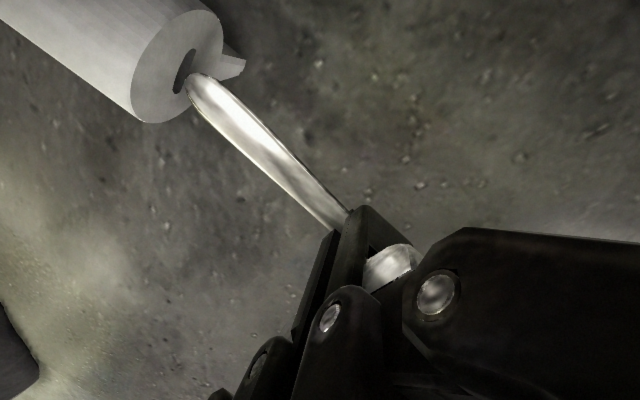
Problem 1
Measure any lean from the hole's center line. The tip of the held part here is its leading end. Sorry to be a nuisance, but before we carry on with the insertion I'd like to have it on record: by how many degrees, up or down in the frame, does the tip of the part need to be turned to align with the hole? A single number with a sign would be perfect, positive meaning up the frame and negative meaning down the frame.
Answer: -5°
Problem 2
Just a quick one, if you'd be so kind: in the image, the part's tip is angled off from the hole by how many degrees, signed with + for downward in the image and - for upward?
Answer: -5°
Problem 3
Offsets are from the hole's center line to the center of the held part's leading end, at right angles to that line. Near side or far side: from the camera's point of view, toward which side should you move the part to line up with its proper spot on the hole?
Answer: Near side
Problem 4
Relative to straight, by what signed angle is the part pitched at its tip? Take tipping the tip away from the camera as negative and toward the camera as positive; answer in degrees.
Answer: -2°
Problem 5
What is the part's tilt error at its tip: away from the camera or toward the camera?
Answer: The tip is off by 2° away from the camera.
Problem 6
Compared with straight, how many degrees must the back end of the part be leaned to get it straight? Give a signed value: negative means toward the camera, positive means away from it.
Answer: +2°
